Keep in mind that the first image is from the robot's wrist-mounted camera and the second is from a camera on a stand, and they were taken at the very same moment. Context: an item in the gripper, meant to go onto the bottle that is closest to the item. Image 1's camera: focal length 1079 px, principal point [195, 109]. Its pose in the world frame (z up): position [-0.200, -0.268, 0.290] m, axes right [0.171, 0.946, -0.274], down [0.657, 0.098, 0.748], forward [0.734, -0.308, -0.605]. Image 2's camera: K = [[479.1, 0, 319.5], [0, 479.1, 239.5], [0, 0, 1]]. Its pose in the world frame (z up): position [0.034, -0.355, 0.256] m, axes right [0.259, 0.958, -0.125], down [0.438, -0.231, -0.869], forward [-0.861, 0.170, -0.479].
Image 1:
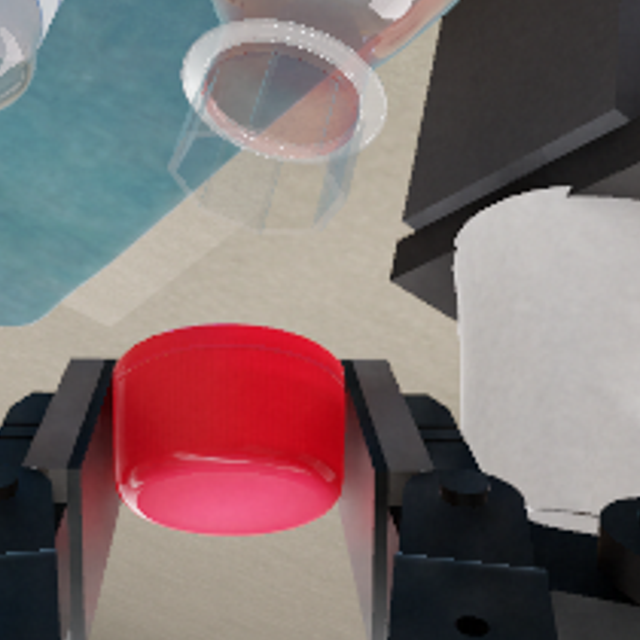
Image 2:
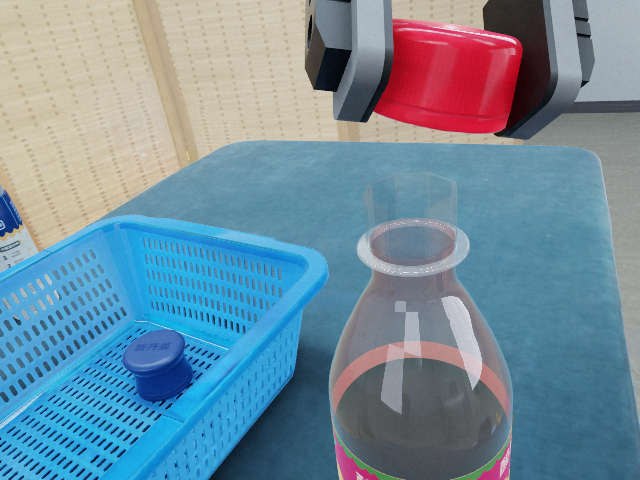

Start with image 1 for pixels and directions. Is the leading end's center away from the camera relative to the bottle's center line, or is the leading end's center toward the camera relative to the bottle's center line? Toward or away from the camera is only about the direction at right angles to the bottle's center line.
Away
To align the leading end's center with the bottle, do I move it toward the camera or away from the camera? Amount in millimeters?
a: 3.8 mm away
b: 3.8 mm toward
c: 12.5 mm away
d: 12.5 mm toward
d
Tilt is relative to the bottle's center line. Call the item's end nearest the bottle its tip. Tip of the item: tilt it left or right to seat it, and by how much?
Right by 15°
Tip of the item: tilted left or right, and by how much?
Left by 15°
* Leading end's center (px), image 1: [228, 375]
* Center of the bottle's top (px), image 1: [255, 184]
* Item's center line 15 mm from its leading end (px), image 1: [228, 483]
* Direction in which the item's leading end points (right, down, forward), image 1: [0.02, -0.78, 0.63]
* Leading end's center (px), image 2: [431, 113]
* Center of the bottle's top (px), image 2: [410, 189]
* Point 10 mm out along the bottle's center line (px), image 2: [408, 154]
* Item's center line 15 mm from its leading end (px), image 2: [449, 41]
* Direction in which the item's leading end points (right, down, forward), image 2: [-0.13, 0.88, 0.46]
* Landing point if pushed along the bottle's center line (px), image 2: [433, 208]
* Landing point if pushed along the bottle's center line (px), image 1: [268, 237]
